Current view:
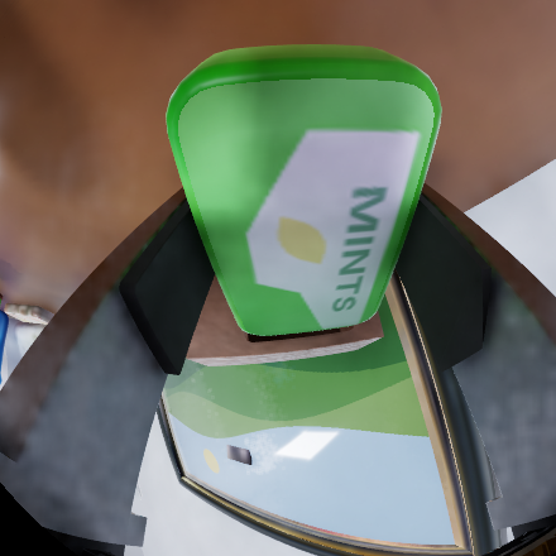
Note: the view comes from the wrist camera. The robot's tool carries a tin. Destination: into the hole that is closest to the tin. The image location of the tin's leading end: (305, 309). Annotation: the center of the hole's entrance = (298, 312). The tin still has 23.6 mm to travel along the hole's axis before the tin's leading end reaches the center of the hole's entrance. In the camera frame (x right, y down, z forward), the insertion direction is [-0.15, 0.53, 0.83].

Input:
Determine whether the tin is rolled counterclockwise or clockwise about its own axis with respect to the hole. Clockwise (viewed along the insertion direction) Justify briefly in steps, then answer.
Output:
Across its leading end, its midline runs from (255, 314) to (355, 303)
Matched to the hole, that would run from (255, 315) to (354, 301)
So it's rolled about 2° clockwise
Answer: Clockwise

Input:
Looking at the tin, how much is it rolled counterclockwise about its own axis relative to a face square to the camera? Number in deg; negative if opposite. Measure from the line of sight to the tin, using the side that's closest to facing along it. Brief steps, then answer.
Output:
Across its leading end, its midline runs from (255, 314) to (355, 303)
Square to the camera, that would run from (255, 309) to (356, 308)
So it's rolled about 7° counterclockwise
Answer: 7

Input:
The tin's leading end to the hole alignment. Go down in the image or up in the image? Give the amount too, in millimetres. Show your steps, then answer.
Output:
Leading end at (305, 309), hole at (298, 312)
Gap along the axis ≈ 23.6 mm
Pushed straight in, it lands at (299, 322)
Its miss has a component of 9.8 px down in the image
Scale that way ≈ 2.06 px/mm
Offset = 9.8 / 2.06 = 4.8 mm
Answer: Up, 4.8 mm

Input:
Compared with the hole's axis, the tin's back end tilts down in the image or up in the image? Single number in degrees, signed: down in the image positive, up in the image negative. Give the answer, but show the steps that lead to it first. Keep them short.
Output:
Leading end at (305, 309)
50 mm back along its center line: (305, 209)
If it were straight, that would be at (332, 249)
The difference has a component of 41.1 px up in the image
At about 3.62 px/mm, that's 41.1 / 3.62 = 11.4 mm
Its back end leans asin(11.4 / 50) = 13° that way, so its leading end points down in the image
Answer: -13

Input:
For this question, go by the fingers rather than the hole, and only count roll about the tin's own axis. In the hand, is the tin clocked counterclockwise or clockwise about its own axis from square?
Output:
Counterclockwise

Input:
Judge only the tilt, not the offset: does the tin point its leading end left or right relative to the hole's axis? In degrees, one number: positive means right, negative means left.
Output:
7

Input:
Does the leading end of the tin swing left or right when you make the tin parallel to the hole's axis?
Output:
Left
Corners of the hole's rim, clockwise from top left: (241, 293), (345, 283), (355, 329), (245, 343)
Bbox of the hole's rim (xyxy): [241, 283, 355, 343]
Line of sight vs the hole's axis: 16°
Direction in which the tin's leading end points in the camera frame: [-0.02, 0.72, 0.70]
